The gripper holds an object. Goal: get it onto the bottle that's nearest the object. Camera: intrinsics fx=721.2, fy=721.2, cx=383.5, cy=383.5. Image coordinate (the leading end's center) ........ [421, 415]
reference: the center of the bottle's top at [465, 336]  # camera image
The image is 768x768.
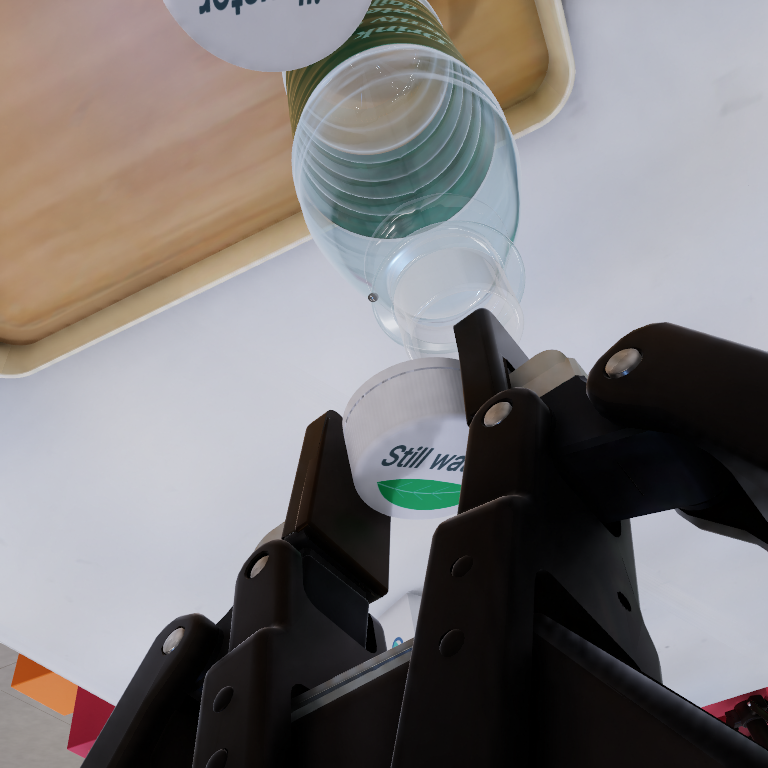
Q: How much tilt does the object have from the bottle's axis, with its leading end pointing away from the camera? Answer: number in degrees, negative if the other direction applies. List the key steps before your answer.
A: Leading end at [421, 415]
10 mm back along its center line: [430, 452]
If it were straight, that would be at [430, 450]
The difference has a component of 1.5 px away from the camera
At about 3.4 px/mm, that's 1.5 / 3.4 = 0.4 mm
Its back end leans asin(0.4 / 10) = 2° that way, so its leading end points towards the camera
Final answer: -2

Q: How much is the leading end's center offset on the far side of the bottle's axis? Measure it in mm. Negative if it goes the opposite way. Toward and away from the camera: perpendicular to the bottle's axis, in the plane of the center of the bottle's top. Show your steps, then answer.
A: Leading end at [421, 415], bottle at [465, 336]
Gap along the axis ≈ 9.6 mm
Pushed straight on, it lands at [413, 384]
Its miss has a component of 30.5 px away from the camera
Scale that way ≈ 3.52 px/mm
Offset = 30.5 / 3.52 = 8.7 mm
Final answer: +8.7
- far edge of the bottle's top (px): [476, 379]
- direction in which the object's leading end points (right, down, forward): [-0.15, -0.69, 0.70]
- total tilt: 3°
